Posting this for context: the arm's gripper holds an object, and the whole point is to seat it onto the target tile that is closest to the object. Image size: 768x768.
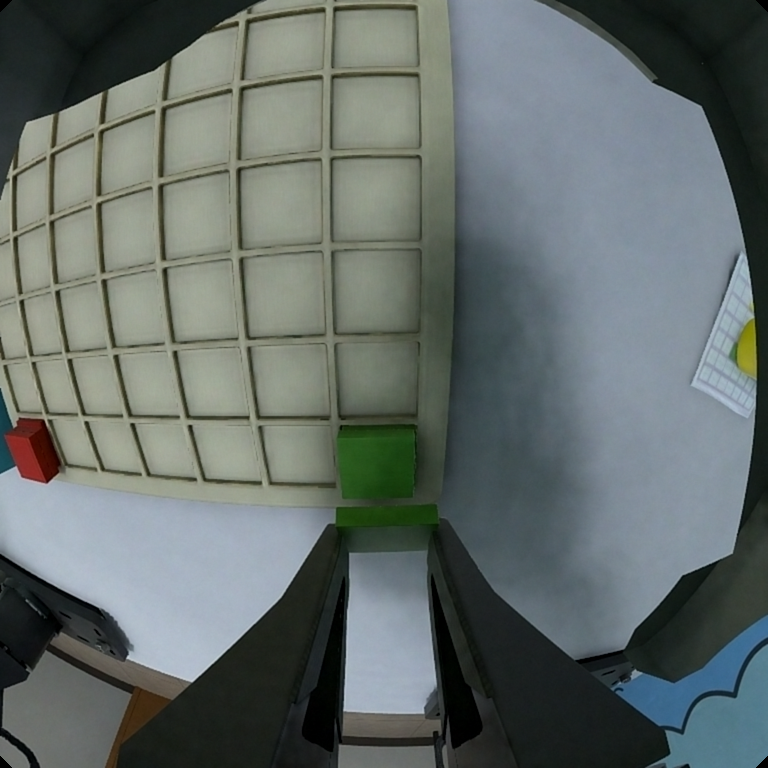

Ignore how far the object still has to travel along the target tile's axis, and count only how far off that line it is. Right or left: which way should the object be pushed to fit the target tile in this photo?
It should be pushed to the left.

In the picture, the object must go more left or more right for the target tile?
More left

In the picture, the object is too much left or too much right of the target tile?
Too much right

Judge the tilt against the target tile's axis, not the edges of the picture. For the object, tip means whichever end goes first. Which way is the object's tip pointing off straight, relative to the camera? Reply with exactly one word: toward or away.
toward
